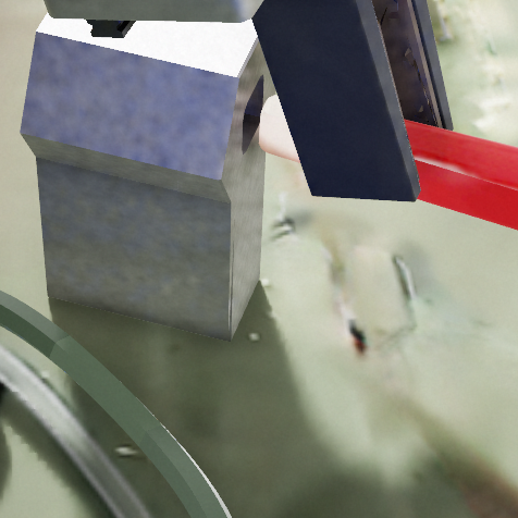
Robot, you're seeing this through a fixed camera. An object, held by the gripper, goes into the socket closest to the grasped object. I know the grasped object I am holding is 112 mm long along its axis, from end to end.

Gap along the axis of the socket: 0.3 mm
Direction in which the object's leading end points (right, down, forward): [-0.95, -0.25, 0.18]

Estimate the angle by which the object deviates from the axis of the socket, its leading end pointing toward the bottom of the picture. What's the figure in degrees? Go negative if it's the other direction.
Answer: -1
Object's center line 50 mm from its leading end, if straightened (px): [469, 169]
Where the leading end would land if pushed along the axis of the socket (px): [260, 120]
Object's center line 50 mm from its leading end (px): [467, 174]
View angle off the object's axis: 78°
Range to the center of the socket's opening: 53.2 cm

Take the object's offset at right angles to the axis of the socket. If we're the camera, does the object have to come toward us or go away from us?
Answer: toward us

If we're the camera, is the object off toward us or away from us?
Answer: away from us

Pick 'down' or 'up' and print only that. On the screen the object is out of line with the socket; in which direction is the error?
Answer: down

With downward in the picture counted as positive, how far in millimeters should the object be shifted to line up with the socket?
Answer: -0.9 mm
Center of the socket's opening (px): [252, 114]
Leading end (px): [261, 120]
